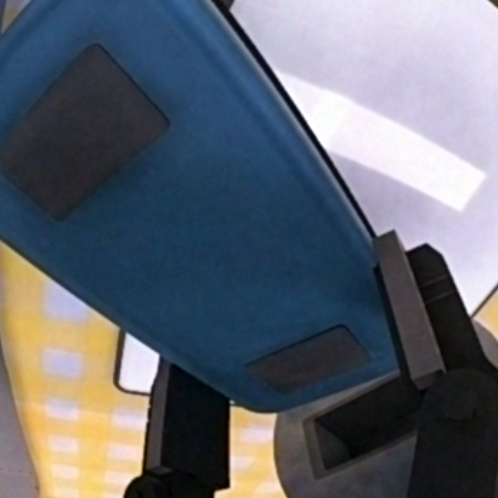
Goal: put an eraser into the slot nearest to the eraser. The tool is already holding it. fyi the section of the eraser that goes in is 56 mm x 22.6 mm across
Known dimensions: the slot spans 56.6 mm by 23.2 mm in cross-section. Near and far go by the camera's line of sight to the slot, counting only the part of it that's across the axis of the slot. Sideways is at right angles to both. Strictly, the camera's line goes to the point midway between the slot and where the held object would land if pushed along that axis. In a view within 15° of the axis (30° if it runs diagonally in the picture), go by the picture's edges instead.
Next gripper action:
Twist the eraser 8° counterclockwise, as seen from its rear end. Shift the eraser 3.5 mm toward the camera. Then push it straight in.
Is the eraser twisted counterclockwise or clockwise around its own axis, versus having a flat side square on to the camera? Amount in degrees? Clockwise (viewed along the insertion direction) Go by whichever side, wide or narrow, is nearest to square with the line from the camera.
29° clockwise
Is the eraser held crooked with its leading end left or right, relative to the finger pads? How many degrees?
1° left
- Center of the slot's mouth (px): (384, 413)
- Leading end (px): (336, 361)
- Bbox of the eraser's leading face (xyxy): [272, 305, 415, 417]
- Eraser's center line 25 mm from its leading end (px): (292, 317)
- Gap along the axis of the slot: 34.8 mm
